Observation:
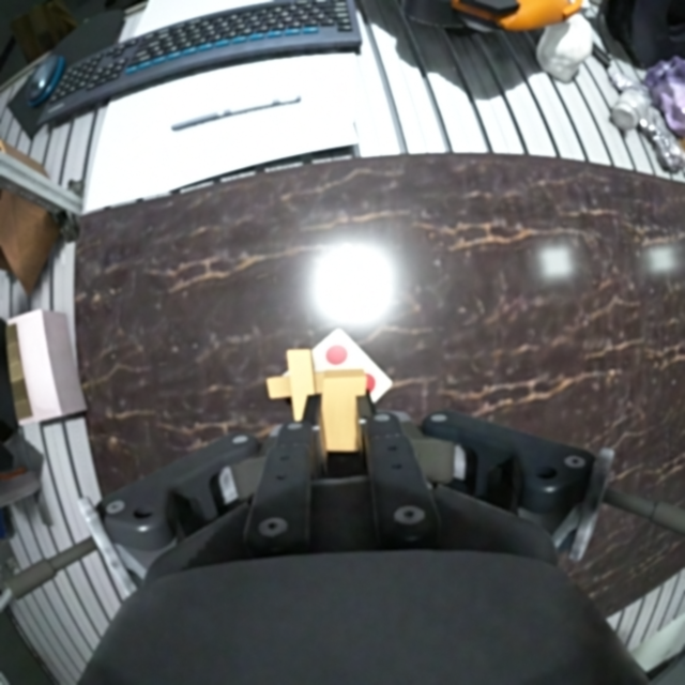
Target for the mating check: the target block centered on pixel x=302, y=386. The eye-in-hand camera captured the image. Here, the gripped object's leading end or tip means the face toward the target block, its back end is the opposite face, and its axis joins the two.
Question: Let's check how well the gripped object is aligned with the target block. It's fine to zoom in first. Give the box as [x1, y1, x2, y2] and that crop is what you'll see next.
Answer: [250, 330, 430, 510]
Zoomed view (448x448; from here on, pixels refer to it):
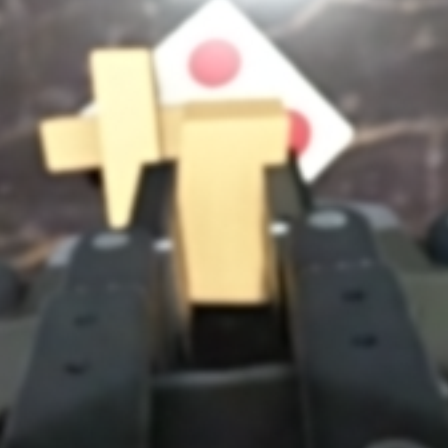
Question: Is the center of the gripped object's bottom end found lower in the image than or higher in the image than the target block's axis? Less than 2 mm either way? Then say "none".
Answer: lower
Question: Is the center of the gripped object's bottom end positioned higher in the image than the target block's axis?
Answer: no
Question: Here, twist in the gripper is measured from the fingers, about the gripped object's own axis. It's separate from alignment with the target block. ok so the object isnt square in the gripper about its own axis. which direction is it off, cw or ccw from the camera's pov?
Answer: cw
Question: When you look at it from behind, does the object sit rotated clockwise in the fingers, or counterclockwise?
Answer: clockwise
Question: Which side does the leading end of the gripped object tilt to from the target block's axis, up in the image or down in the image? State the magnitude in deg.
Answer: up, 14°
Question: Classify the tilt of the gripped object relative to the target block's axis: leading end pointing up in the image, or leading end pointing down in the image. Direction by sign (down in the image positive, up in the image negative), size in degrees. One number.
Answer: -14
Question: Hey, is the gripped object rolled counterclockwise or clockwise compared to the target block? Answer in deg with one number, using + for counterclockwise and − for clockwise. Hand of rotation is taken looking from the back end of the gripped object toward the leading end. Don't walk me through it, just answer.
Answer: -10
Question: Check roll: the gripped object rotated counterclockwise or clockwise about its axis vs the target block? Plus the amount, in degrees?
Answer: clockwise, 10°
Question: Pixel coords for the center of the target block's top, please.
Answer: (129, 141)
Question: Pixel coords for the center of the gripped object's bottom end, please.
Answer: (228, 182)
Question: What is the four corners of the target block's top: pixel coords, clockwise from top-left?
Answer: (91, 53), (148, 47), (167, 228), (111, 233)
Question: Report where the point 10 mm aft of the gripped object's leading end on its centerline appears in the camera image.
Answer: (228, 203)
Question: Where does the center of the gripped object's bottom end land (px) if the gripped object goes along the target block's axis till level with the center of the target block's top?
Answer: (230, 161)
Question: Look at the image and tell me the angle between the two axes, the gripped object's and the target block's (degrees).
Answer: 14°
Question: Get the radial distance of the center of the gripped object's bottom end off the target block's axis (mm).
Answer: 23.2 mm
